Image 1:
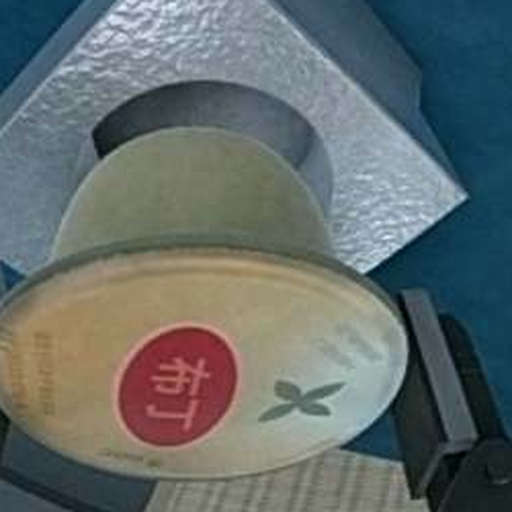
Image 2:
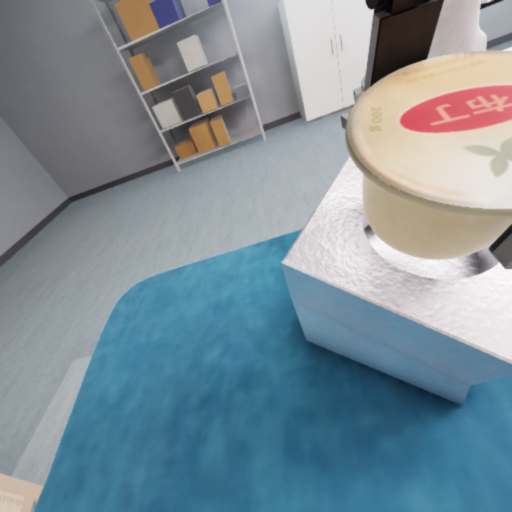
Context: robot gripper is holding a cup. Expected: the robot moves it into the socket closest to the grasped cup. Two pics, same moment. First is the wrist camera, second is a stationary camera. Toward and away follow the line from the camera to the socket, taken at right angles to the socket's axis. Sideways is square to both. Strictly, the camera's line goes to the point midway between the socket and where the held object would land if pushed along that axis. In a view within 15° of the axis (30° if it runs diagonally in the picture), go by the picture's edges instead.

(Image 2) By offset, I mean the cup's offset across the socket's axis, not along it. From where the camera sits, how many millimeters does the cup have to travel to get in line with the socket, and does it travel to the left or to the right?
4 mm, to the right

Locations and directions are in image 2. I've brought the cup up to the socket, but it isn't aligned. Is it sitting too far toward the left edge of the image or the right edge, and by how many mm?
The left edge, 4 mm

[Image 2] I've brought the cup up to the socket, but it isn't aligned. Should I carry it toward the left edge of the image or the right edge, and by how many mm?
The right edge, 4 mm

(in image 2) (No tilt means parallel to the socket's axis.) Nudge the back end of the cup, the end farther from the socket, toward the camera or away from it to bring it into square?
Away from it
